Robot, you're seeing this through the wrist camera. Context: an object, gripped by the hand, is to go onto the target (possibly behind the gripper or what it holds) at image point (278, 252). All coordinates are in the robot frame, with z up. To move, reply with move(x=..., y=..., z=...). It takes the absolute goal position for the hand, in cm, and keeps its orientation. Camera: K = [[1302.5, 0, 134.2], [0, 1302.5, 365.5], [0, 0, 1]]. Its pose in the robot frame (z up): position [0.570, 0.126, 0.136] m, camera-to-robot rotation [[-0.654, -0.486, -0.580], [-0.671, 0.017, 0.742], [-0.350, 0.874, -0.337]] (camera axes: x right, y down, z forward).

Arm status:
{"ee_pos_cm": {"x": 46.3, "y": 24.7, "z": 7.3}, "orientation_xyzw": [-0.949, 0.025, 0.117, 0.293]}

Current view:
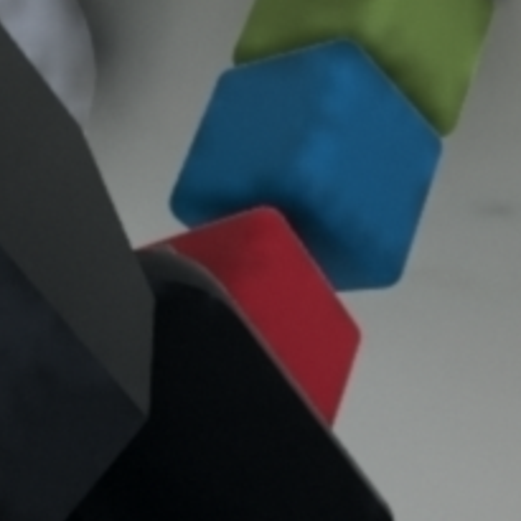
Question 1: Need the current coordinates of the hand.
{"x": 46.3, "y": 24.7, "z": 7.3}
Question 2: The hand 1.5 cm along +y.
move(x=46.3, y=26.2, z=7.3)
